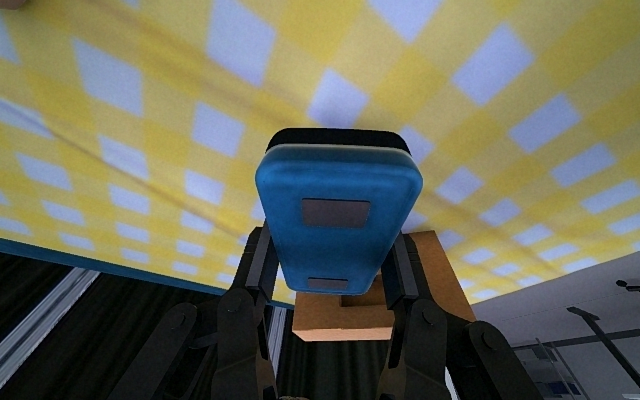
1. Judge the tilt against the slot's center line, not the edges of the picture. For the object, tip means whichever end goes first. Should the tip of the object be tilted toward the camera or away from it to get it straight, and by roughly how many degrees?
Toward the camera, 6°
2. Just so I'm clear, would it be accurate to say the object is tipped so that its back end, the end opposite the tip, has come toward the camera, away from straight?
Yes
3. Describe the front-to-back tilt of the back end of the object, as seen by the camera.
Leaning toward the camera
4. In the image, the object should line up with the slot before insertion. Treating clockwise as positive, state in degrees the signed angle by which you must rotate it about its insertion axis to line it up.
-2°
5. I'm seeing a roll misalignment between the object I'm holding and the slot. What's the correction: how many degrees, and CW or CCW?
2° CCW
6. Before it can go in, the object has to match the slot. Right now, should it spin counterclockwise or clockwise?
counterclockwise
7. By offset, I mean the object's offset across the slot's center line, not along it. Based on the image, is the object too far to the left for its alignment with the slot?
Yes
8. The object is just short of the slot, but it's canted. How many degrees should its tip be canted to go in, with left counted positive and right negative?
-13°
